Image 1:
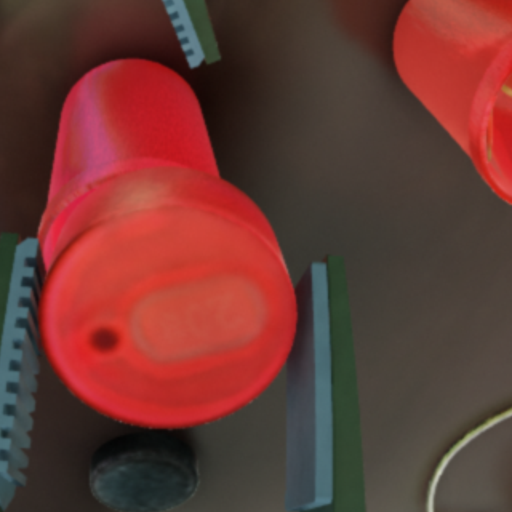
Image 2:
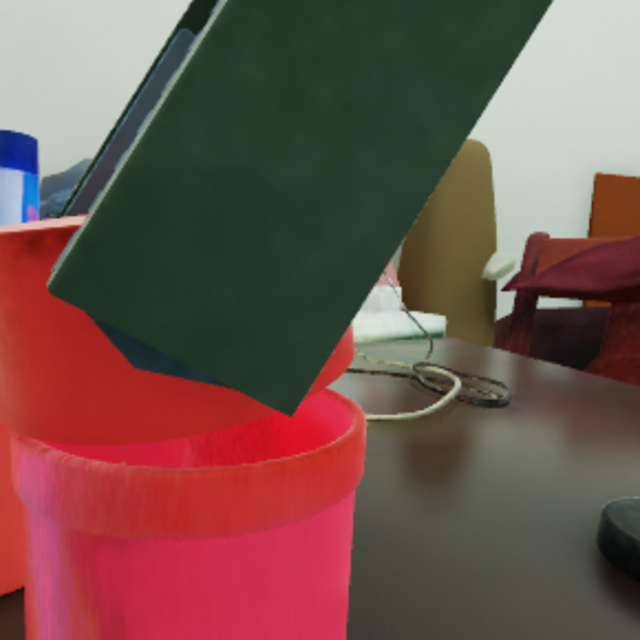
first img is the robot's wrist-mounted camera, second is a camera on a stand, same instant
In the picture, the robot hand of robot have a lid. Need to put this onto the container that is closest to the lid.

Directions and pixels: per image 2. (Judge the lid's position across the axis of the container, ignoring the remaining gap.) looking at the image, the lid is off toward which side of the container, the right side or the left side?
the left side
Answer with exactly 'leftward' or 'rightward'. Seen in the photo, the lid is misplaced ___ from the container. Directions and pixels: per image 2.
leftward
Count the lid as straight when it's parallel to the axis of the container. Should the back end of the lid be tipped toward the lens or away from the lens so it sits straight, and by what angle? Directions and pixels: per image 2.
Away from the lens, 7°
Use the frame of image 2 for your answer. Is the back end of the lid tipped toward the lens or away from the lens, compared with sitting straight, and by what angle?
Toward the lens, 7°
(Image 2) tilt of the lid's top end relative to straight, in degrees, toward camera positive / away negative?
+7°
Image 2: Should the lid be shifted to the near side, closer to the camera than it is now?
Yes
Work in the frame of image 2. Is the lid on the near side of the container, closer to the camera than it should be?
No
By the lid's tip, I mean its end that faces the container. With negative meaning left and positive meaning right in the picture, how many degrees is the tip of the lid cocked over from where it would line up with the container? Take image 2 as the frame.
10°
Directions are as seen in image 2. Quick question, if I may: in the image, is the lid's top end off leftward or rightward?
It is off 10° leftward.
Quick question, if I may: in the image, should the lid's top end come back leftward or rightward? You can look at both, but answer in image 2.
It should come back 10° rightward.
